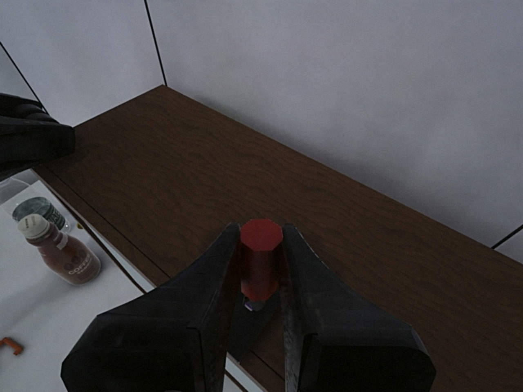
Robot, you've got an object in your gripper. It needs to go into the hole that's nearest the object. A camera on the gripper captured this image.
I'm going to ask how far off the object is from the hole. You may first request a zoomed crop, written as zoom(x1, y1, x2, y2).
zoom(220, 260, 320, 360)
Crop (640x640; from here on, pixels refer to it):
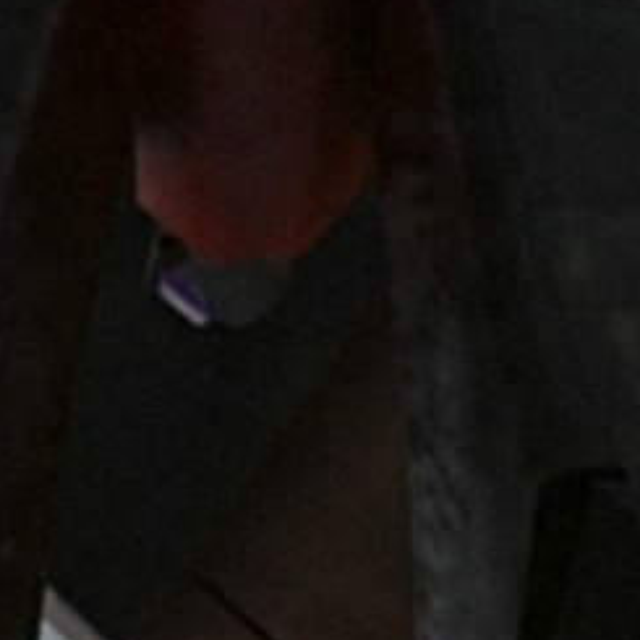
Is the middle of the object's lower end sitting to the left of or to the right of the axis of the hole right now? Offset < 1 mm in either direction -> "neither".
Right
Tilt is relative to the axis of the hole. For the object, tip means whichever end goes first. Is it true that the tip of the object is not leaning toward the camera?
No
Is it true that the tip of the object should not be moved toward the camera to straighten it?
Yes
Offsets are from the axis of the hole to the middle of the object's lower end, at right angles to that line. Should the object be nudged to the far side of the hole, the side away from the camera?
Yes
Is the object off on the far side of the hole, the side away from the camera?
No
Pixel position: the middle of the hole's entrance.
(208, 257)
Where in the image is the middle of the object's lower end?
(237, 302)
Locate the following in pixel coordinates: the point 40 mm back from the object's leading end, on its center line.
(255, 10)
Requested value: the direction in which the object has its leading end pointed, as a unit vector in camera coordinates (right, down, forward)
[-0.04, 0.75, 0.66]
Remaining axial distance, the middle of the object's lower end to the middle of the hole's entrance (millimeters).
3.7 mm
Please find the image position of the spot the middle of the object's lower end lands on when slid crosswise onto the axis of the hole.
(208, 242)
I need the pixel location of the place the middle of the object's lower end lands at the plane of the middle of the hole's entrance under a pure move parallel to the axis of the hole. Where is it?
(236, 316)
